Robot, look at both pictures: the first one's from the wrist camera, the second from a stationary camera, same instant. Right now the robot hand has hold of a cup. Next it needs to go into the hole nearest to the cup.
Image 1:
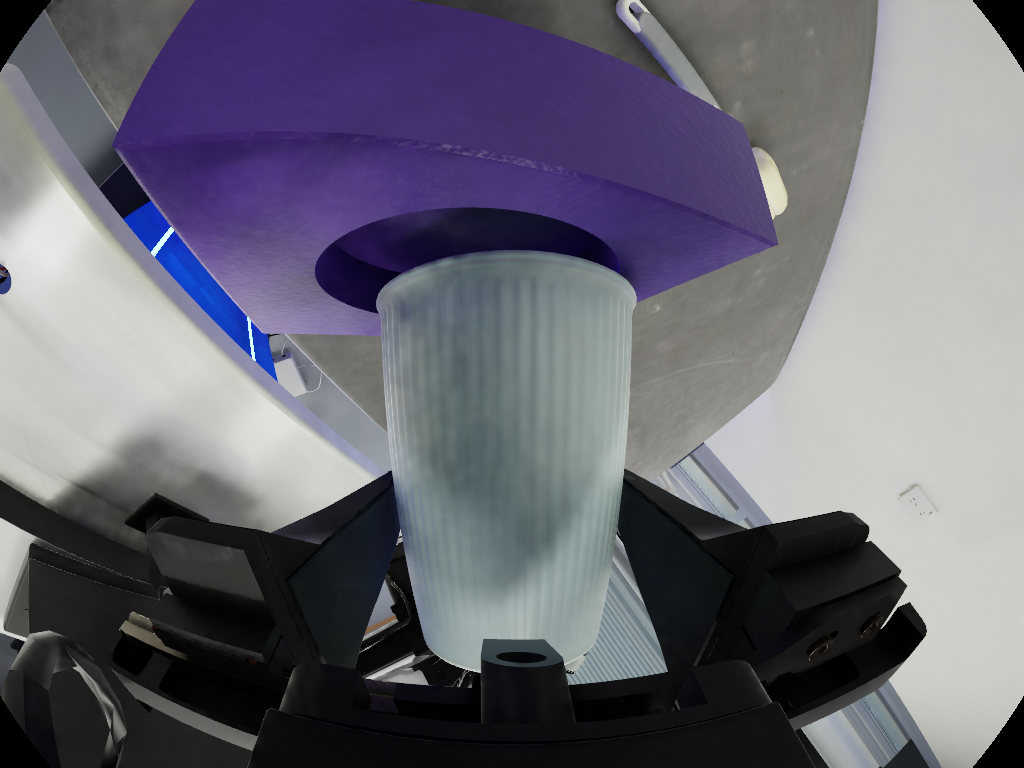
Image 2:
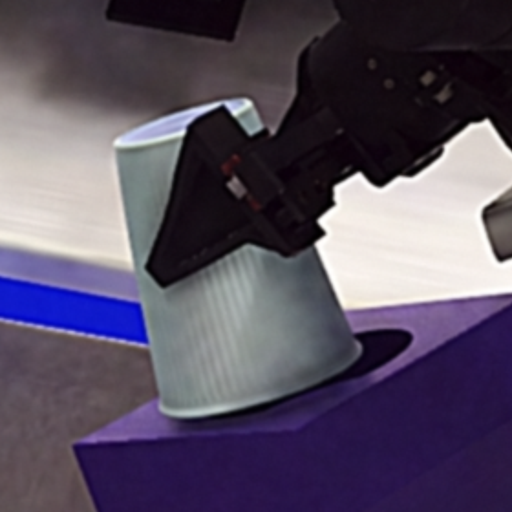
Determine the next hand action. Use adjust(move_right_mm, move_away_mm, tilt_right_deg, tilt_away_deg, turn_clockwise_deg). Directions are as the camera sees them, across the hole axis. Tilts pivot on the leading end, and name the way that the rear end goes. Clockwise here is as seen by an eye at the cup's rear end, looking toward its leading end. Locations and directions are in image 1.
adjust(-12.0, -12.6, 1, 3, 0)

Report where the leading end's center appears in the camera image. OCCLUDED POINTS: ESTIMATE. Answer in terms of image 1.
(505, 306)

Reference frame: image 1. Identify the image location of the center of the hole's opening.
(465, 283)

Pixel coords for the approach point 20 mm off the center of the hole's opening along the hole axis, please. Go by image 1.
(466, 350)

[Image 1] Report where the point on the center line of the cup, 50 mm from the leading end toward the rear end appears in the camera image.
(507, 464)

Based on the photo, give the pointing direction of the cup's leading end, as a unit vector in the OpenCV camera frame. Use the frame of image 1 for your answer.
[-0.02, -0.99, 0.15]

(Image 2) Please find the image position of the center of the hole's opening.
(305, 372)

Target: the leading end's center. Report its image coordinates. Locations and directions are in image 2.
(262, 380)

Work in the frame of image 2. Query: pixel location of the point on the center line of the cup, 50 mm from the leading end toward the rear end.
(225, 260)

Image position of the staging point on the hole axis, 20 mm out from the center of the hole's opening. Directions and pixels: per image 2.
(288, 325)

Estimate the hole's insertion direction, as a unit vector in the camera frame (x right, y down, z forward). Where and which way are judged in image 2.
[0.34, 0.91, 0.25]

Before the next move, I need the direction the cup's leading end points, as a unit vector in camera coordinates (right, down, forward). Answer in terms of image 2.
[0.29, 0.92, 0.27]

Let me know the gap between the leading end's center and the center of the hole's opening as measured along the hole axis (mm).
3.7 mm

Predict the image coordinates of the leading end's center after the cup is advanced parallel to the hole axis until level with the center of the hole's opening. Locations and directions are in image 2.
(265, 388)

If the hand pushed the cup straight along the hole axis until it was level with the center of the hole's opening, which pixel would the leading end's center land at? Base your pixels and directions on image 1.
(504, 296)

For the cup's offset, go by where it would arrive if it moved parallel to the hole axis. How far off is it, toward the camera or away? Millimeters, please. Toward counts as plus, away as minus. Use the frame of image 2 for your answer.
+3.2 mm

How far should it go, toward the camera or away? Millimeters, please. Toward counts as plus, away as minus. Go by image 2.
-3.2 mm

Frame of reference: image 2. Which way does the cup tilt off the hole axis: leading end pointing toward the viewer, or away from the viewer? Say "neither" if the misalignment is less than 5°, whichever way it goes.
neither

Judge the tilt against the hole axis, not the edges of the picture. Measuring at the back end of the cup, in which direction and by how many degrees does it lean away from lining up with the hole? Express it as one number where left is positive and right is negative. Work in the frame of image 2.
-3°

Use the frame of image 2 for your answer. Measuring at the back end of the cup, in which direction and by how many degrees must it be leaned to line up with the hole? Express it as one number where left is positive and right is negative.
+3°
